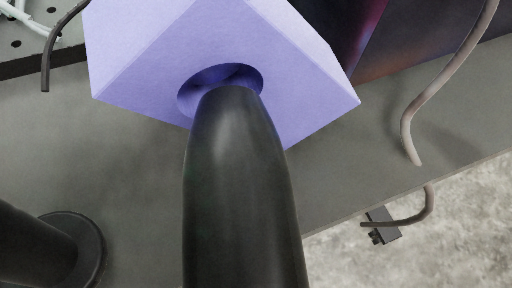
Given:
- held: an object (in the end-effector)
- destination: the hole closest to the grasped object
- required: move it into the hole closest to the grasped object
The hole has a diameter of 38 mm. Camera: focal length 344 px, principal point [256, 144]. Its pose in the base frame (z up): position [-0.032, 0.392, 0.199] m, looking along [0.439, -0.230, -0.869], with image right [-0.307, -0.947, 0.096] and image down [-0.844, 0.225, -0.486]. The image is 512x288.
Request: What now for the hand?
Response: Swing the object's rear end 12 degrees right, pivoting on its leading end. Shift the object 2.5 mm left and 4.5 mm away from the camera. Then guide it straight in.

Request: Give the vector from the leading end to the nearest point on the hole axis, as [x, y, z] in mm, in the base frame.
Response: [0.0, 1.5, -5.0]

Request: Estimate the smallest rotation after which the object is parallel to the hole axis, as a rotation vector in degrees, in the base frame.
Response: [0, 1, 12]

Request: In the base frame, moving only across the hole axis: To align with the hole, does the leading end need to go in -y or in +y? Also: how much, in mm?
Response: 1.5 mm +y

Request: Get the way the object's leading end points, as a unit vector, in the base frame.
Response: [0.98, -0.20, 0.02]

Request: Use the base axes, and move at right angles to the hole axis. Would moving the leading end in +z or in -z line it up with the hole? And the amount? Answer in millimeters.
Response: 5.0 mm -z
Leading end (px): [229, 101]
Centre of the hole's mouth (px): [221, 94]
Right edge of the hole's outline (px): [263, 80]
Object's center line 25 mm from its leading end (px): [234, 157]
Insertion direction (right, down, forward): [-0.31, -0.84, 0.44]
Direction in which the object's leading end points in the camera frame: [-0.11, -0.88, 0.46]
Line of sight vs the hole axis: 54 degrees
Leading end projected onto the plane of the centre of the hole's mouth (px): [224, 86]
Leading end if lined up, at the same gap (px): [226, 109]
